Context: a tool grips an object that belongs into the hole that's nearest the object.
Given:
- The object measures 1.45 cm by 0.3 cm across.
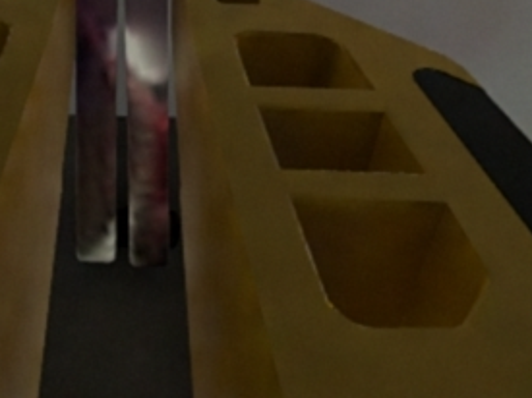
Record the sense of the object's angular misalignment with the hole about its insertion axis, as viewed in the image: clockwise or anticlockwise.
anticlockwise
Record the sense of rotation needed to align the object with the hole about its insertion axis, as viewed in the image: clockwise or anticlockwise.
clockwise
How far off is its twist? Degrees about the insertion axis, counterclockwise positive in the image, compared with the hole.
+9
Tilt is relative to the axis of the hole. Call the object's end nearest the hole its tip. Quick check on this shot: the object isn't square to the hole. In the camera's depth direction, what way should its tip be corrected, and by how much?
Toward the camera, 3°
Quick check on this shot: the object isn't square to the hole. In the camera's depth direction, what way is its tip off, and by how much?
Away from the camera, 3°
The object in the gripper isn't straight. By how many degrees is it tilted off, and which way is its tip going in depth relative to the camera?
3°, tip away from the camera
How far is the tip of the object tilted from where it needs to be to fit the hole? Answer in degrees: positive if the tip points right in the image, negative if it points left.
-8°
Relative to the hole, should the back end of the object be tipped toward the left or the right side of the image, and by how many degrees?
Toward the left side, 8 degrees
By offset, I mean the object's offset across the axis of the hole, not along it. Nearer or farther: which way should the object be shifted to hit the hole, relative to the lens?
Farther
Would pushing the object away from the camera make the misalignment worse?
No
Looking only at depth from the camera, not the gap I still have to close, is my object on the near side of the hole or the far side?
It's on the near side.
